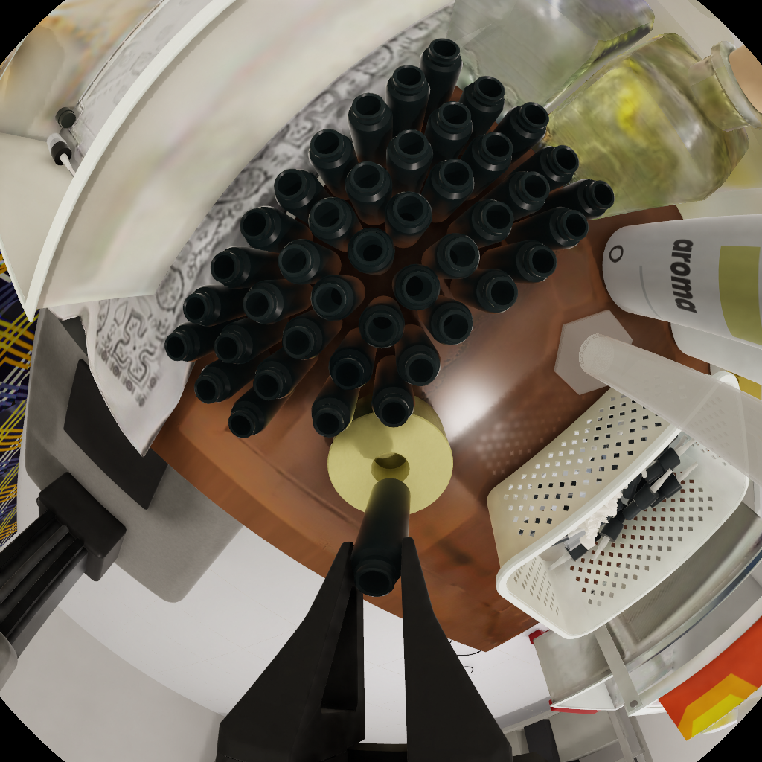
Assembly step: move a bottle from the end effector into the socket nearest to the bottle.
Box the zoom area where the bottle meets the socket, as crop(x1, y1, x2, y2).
crop(280, 340, 560, 620)
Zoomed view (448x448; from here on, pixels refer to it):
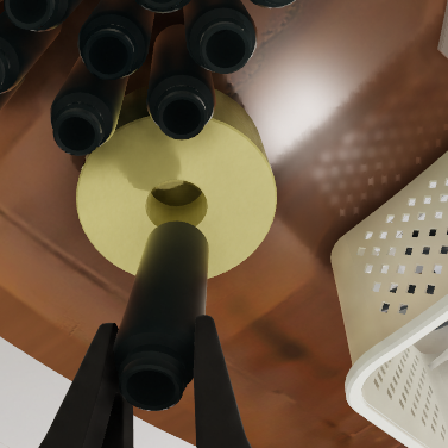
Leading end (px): (177, 248)
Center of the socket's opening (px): (176, 206)
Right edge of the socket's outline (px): (207, 206)
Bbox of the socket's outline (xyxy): [145, 179, 207, 232]
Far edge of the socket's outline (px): (176, 232)
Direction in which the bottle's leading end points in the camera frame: [0.11, -0.13, 0.99]
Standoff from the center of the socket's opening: 26.7 mm
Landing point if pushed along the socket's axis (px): (177, 201)

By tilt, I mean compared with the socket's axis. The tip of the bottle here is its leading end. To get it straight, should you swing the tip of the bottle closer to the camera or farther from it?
closer

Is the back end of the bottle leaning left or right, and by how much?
Left, 5°

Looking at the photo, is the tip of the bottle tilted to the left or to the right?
To the right.

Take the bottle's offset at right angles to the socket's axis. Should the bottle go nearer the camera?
No

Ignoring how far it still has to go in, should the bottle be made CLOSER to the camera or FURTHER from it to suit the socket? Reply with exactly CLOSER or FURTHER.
FURTHER
